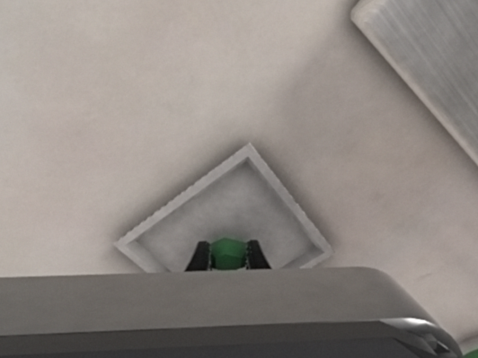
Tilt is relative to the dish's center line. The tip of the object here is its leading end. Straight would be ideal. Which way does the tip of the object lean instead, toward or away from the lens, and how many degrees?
Away from the lens, 4°
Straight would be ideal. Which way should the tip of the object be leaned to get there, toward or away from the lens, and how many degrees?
Toward the lens, 4°
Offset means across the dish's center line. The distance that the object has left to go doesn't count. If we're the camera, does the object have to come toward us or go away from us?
away from us
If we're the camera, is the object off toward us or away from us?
toward us
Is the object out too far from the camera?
No
